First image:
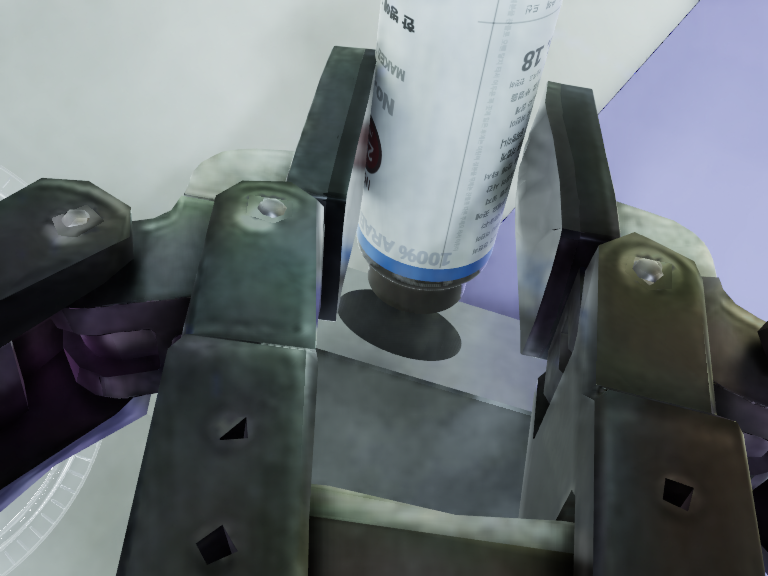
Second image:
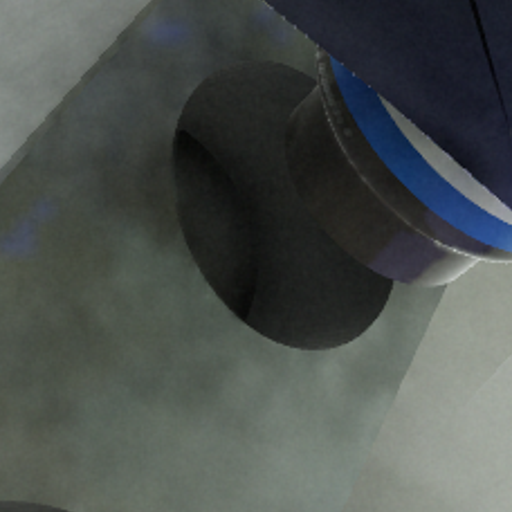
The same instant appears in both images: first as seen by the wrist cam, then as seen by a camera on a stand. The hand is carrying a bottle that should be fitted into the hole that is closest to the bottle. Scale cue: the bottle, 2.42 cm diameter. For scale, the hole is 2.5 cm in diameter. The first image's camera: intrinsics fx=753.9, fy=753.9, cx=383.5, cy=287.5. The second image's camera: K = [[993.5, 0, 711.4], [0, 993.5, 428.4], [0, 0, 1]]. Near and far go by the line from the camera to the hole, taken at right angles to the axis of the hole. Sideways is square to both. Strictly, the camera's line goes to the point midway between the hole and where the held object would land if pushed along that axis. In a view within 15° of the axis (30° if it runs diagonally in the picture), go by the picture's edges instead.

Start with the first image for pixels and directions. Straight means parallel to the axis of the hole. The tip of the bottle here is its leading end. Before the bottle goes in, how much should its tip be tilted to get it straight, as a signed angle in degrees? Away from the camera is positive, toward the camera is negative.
-21°

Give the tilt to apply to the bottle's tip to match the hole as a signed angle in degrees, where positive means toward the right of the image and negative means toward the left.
-7°

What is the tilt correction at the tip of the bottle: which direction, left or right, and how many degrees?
Left, 7°
